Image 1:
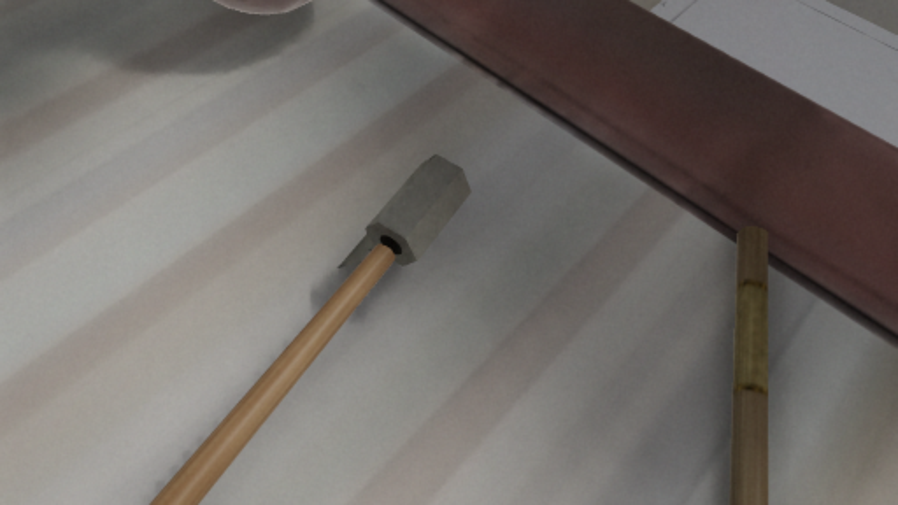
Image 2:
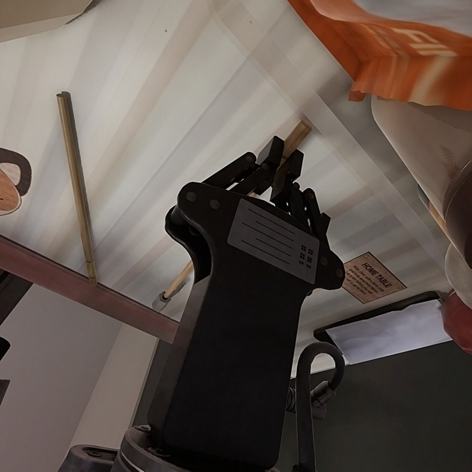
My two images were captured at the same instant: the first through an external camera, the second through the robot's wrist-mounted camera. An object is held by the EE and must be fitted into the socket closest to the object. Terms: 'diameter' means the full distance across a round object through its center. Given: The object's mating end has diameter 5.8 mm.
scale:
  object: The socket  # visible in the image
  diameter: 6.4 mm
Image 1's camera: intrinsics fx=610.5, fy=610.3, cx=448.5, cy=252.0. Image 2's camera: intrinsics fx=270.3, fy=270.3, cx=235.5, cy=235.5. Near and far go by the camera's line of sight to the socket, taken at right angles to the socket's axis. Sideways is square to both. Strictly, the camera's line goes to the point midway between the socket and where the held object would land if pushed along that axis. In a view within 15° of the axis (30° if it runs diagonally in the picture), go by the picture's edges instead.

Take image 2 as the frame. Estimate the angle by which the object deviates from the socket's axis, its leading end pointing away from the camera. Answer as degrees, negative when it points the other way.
+4
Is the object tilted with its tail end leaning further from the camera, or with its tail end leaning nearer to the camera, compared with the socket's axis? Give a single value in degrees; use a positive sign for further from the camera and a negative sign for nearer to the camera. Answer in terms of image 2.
-4
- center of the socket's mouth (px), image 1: [390, 245]
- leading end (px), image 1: [386, 251]
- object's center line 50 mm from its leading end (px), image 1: [242, 423]
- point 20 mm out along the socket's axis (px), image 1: [339, 307]
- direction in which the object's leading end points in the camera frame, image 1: [0.51, -0.67, 0.54]
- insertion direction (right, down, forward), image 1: [0.52, -0.70, 0.48]
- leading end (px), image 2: [166, 295]
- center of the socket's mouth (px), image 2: [165, 297]
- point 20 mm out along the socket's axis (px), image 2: [171, 289]
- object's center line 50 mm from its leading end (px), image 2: [181, 276]
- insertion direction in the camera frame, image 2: [-0.52, 0.58, 0.63]
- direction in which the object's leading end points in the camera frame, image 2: [-0.49, 0.54, 0.68]
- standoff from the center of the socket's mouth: 1.4 mm
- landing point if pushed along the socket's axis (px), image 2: [165, 296]
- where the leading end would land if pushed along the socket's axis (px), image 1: [389, 247]
